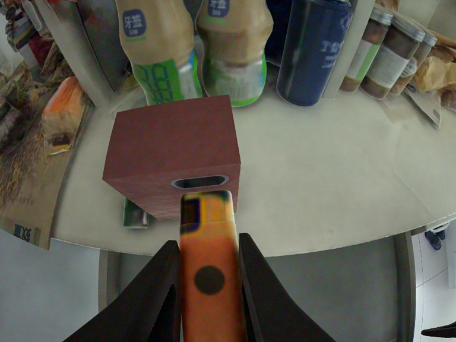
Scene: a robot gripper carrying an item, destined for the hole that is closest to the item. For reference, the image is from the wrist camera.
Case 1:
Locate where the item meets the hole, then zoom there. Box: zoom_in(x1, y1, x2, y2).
zoom_in(80, 110, 310, 340)
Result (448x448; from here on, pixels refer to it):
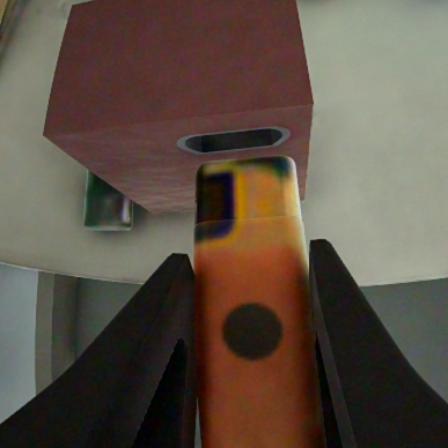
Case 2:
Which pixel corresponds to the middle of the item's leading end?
[245, 166]
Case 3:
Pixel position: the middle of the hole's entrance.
[233, 141]
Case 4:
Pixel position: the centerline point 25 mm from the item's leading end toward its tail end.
[251, 276]
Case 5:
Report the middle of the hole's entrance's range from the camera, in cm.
9.2 cm
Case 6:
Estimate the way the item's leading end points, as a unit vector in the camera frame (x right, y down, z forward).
[-0.09, -0.81, 0.58]
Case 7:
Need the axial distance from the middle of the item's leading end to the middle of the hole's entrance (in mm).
7
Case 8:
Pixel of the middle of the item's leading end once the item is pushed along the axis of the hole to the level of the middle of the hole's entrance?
[243, 136]
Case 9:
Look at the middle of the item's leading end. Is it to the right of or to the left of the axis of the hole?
right
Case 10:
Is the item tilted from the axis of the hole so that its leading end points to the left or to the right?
right
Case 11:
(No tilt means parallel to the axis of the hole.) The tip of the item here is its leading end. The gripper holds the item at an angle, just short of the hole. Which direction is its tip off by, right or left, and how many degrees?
Right, 2 degrees
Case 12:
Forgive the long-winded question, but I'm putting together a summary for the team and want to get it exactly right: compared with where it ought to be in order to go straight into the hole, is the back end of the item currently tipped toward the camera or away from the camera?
Toward
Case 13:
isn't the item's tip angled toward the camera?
no
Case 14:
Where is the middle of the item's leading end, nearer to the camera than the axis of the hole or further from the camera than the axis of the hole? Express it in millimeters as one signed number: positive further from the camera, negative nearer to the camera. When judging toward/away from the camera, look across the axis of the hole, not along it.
-2
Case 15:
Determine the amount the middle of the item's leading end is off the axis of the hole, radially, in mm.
3
